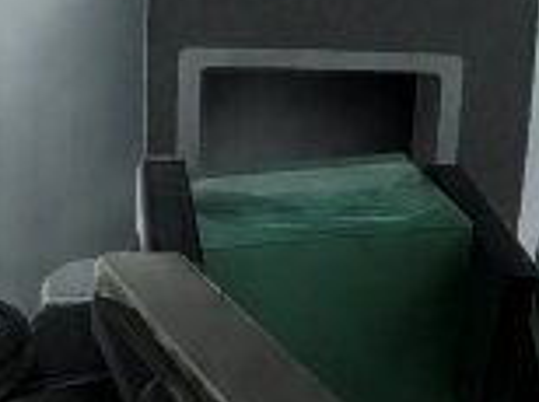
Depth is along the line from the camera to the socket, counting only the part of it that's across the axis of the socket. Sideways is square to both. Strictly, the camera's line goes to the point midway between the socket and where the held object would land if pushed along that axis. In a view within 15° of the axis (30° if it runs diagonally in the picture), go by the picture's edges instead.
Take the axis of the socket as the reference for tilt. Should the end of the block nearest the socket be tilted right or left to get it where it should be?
right
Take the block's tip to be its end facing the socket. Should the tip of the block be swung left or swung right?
It should be swung right.
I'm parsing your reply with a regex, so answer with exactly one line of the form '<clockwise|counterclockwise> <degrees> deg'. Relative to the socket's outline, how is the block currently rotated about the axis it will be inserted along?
counterclockwise 5 deg
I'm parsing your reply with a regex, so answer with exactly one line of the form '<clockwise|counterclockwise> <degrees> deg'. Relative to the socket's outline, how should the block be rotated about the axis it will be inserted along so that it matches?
clockwise 5 deg
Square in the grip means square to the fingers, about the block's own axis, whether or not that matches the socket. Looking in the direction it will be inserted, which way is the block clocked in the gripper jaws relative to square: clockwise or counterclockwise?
Counterclockwise
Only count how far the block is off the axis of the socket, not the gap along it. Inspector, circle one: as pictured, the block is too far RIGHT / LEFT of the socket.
Left
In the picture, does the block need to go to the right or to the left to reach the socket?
It needs to go to the right.
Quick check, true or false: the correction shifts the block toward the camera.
True
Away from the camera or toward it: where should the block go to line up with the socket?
Toward it
